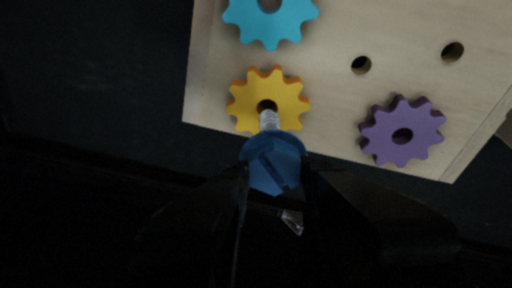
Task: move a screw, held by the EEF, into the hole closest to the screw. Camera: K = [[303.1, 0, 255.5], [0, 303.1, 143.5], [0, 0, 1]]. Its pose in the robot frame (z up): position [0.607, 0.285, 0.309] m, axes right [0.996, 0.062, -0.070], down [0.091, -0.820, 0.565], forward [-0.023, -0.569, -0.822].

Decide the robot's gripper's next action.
Tilt the screw's back end 5° left and 3° away from the camera, pivoting on its leading end. Move the screw 0.7 mm left and 3.7 mm towards the camera. Then slide it straight in.

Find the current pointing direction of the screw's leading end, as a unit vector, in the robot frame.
[-0.08, -0.05, -1.00]

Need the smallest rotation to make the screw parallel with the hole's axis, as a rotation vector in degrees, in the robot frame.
[3, -5, 0]

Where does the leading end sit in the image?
x=267, y=116

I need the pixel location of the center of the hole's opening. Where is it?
x=267, y=108

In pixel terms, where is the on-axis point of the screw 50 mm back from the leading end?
x=272, y=163

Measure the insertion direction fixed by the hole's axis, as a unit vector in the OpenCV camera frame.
[0.07, -0.56, 0.82]

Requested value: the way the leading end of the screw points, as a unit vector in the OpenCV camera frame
[-0.01, -0.53, 0.85]

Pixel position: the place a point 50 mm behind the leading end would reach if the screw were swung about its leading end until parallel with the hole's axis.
x=263, y=166

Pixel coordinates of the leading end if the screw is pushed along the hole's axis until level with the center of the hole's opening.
x=267, y=114

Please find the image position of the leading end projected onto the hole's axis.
x=266, y=111
